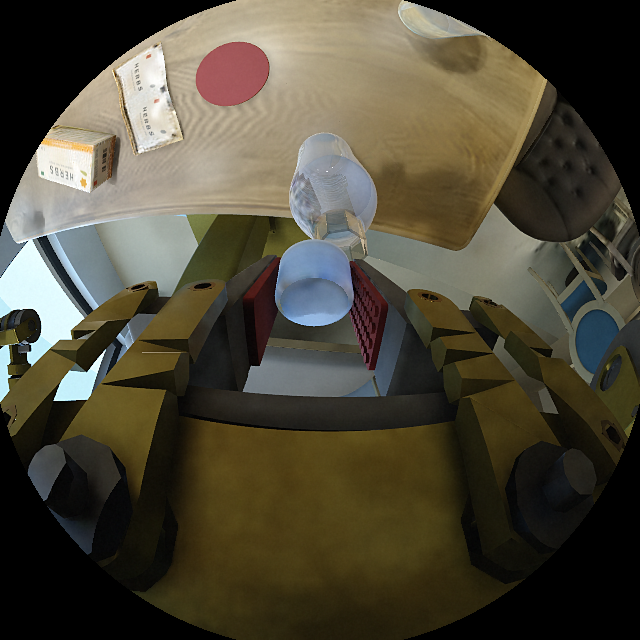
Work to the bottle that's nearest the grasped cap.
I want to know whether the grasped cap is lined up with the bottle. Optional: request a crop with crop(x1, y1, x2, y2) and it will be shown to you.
crop(190, 160, 390, 360)
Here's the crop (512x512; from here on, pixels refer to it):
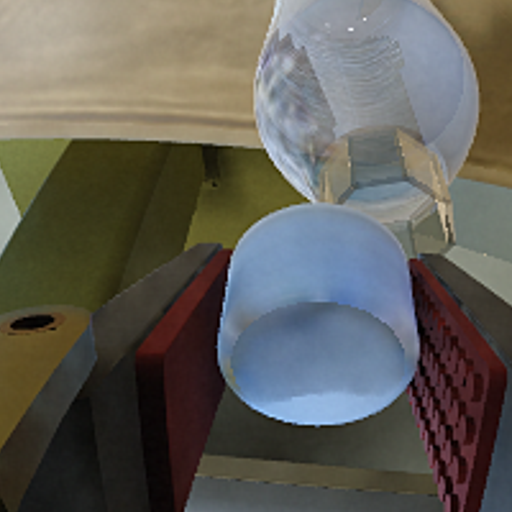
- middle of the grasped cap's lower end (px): (318, 277)
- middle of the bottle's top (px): (389, 233)
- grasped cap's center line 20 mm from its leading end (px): (318, 356)
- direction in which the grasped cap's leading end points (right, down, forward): [-0.01, -0.77, 0.64]
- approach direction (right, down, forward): [-0.02, -0.81, 0.59]
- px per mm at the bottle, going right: 5.3
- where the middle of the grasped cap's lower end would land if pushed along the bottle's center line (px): (318, 242)
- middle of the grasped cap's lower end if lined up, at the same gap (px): (394, 267)
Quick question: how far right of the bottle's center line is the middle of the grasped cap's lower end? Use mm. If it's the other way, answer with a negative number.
-13
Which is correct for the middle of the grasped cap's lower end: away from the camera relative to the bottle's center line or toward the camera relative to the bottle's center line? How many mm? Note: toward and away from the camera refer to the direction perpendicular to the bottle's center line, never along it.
away, 1 mm
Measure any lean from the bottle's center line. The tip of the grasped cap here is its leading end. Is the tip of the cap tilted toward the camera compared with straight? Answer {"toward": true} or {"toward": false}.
{"toward": false}
